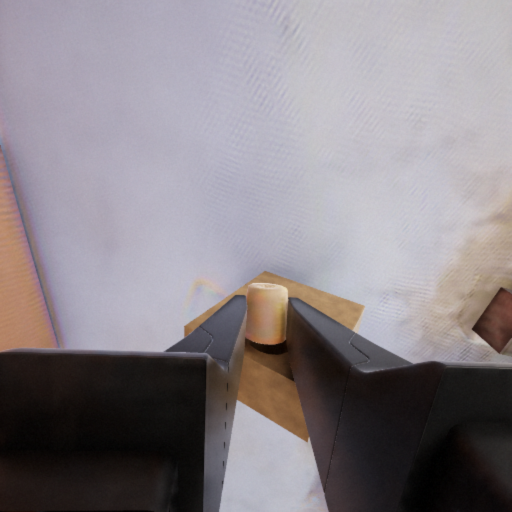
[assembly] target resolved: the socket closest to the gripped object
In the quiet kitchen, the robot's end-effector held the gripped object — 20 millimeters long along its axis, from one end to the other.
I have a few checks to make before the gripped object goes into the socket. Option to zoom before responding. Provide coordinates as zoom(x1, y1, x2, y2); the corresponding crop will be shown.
zoom(200, 270, 350, 420)
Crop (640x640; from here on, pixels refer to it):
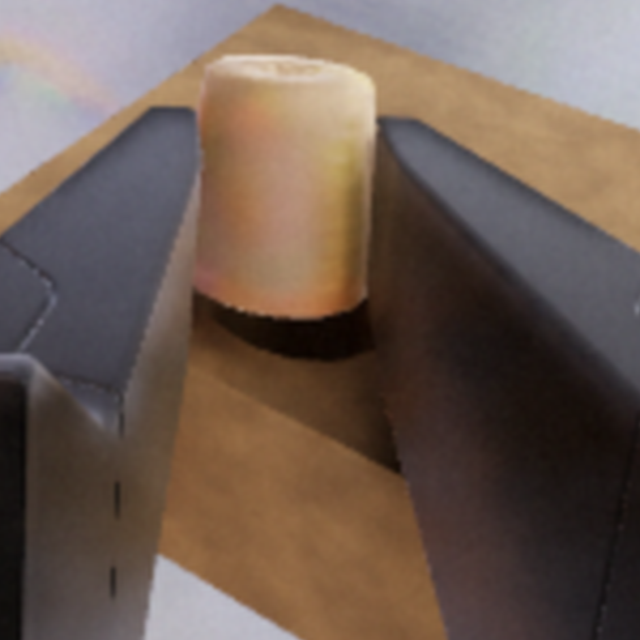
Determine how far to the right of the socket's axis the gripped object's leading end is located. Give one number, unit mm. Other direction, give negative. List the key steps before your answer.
Leading end at (273, 286), socket at (291, 306)
Gap along the axis ≈ 4.3 mm
Pushed straight in, it lands at (268, 325)
Its miss has a component of 20.4 px left
Scale that way ≈ 11.15 px/mm
Offset = 20.4 / 11.15 = 1.8 mm
Answer: -1.8
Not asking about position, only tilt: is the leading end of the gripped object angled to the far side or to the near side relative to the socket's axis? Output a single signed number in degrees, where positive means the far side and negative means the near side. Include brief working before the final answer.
If it were straight, the gripped object would be seen about 51° from end-on
It's seen about 65° from end-on
Its back end leans 65 - 51 = 14° to the far side, so its leading end points to the near side
Answer: -14
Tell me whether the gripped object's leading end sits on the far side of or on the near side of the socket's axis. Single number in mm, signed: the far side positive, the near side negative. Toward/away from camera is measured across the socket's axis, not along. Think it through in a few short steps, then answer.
Leading end at (273, 286), socket at (291, 306)
Gap along the axis ≈ 4.3 mm
Pushed straight in, it lands at (268, 325)
Its miss has a component of 21.9 px to the near side
Scale that way ≈ 7.44 px/mm
Offset = 21.9 / 7.44 = 2.9 mm
Answer: -2.9
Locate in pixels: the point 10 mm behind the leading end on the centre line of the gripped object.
(280, 177)
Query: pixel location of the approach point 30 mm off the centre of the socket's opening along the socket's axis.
(329, 13)
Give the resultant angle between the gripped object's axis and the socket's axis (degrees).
14°
